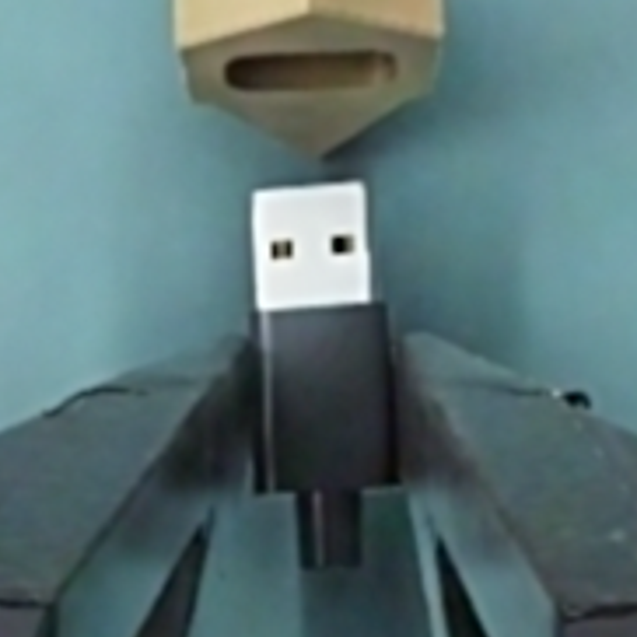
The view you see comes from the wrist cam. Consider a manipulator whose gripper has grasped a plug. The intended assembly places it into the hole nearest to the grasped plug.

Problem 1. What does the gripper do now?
Swing the plug's rear end 5 degrees closer to the camera, pivoting on its leading end. Move the plug 8.1 mm closer to the camera. Then push it straight in.
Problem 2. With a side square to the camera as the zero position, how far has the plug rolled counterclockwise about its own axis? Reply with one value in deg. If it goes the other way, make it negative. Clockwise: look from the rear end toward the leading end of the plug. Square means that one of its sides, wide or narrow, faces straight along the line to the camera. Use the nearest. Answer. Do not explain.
+10
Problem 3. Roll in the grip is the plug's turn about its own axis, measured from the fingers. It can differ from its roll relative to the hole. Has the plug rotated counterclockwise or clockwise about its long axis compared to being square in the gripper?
Counterclockwise
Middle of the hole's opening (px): [310, 71]
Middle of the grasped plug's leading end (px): [313, 192]
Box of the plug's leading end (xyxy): [250, 182, 375, 202]
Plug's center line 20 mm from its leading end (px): [323, 391]
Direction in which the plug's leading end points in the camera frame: [-0.05, -0.97, 0.24]
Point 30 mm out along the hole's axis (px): [322, 372]
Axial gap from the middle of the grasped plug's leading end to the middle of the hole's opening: 9.9 mm
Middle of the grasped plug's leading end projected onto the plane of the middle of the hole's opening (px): [309, 101]
